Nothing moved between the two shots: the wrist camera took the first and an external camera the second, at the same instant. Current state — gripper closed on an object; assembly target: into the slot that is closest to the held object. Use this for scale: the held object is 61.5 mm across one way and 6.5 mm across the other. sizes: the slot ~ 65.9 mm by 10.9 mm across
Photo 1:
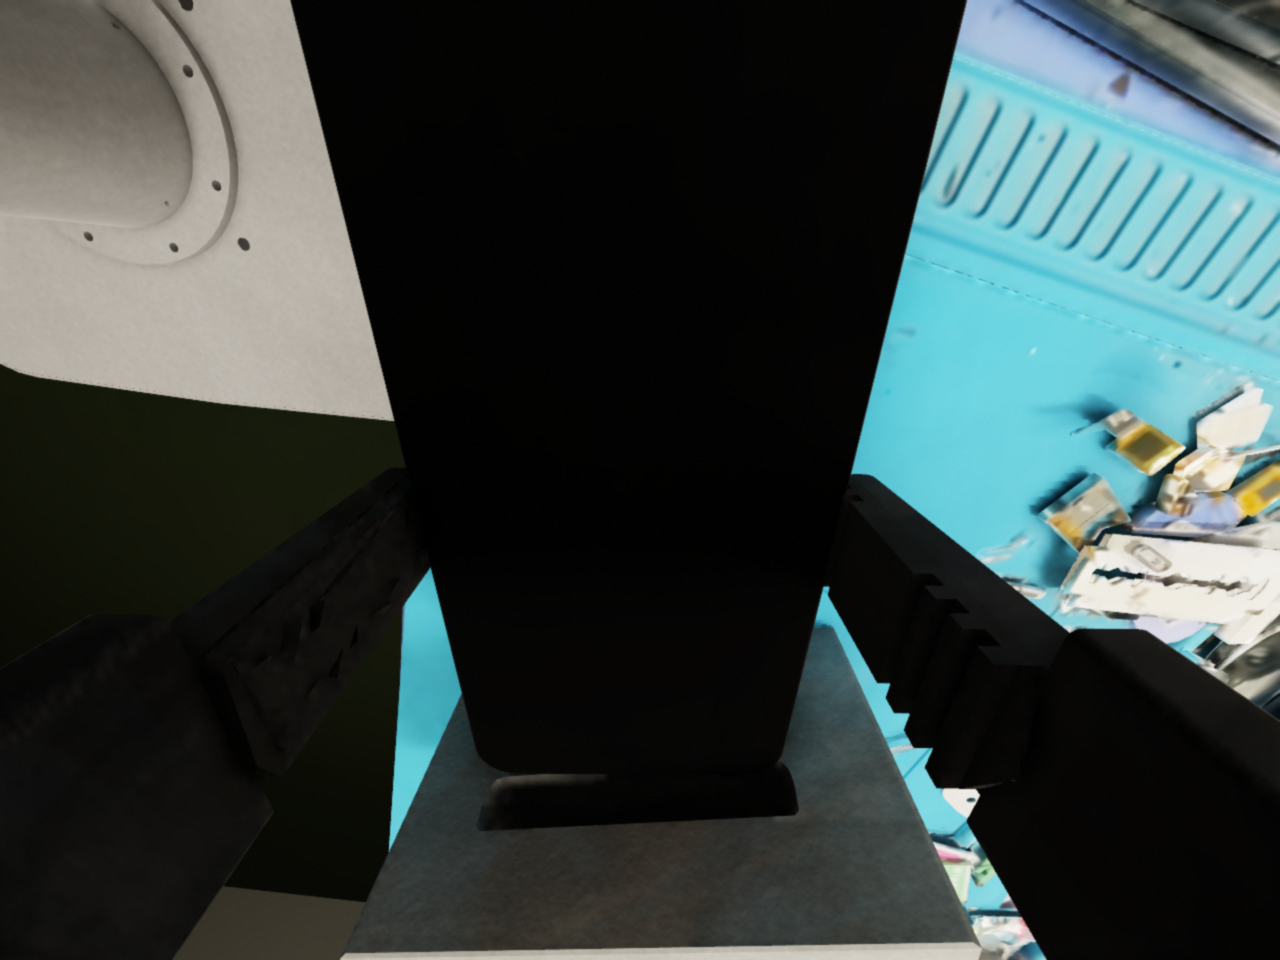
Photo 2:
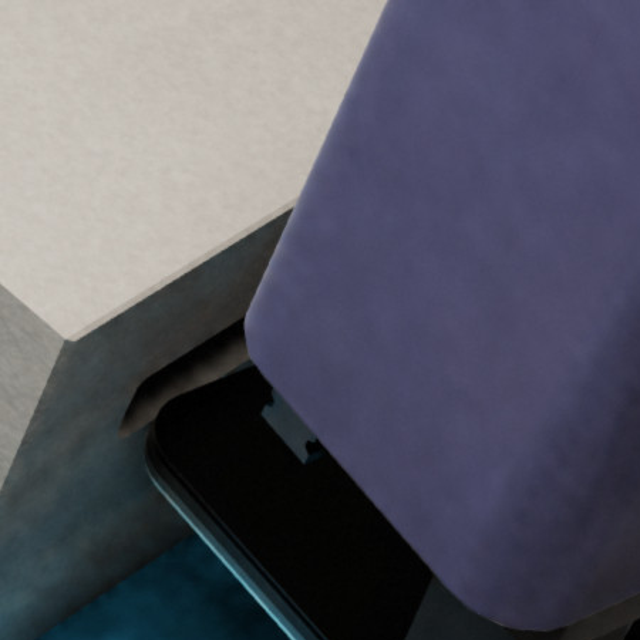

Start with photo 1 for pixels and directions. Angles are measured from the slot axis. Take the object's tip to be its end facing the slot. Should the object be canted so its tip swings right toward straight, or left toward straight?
Right

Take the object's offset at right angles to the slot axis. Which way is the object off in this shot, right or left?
It's off to the right.

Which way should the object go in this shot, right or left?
It should go left.

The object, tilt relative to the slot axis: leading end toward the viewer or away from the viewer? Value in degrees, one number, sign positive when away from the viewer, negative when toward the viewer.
4

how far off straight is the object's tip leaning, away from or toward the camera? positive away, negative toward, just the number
+4°

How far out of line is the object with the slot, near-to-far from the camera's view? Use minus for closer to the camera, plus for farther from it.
+3.5 mm

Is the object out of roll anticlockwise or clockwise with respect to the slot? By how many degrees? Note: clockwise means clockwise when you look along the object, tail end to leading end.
Anticlockwise, 2 deg

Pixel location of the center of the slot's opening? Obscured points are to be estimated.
[632, 794]

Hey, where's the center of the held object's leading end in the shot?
[629, 763]

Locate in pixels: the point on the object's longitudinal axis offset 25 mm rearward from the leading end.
[629, 681]

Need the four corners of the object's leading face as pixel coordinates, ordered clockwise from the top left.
[505, 747], [755, 750], [762, 779], [497, 776]

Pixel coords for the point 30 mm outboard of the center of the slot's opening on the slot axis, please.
[602, 695]

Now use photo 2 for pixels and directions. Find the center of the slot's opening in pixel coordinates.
[299, 304]

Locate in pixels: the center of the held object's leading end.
[317, 349]

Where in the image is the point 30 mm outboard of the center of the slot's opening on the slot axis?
[490, 464]

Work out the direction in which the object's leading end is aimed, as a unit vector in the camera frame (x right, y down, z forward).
[-0.61, -0.66, 0.43]

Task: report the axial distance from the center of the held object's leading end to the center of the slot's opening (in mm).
4.4 mm

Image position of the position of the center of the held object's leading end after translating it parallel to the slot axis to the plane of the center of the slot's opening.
[289, 326]

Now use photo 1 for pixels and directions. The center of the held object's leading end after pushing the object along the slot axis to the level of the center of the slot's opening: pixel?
[633, 775]

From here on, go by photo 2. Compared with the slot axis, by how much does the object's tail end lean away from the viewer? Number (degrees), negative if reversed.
-8

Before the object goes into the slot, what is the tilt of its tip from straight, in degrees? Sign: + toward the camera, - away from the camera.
-8°
